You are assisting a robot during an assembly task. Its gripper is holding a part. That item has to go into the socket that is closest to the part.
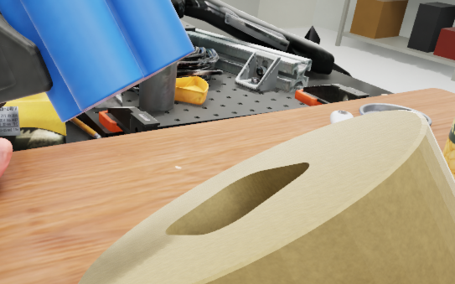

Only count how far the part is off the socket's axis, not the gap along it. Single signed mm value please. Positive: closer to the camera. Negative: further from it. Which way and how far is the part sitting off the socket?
-5

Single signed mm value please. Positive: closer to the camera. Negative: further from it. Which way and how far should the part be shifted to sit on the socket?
5

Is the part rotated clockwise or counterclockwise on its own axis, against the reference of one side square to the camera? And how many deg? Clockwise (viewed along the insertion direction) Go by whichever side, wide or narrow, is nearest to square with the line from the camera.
counterclockwise, 27°

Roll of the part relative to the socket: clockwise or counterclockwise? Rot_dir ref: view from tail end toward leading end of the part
counterclockwise

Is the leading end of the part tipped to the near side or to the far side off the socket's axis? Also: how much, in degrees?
far side, 2°

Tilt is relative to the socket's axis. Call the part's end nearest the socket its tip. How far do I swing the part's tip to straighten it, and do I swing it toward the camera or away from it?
2°, toward the camera
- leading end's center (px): (126, 88)
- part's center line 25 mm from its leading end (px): (83, 5)
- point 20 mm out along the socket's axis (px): (199, 137)
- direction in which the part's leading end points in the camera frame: [0.46, 0.87, 0.19]
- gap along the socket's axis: 42 mm
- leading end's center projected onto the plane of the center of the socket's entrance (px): (197, 215)
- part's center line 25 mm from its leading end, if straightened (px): (81, 7)
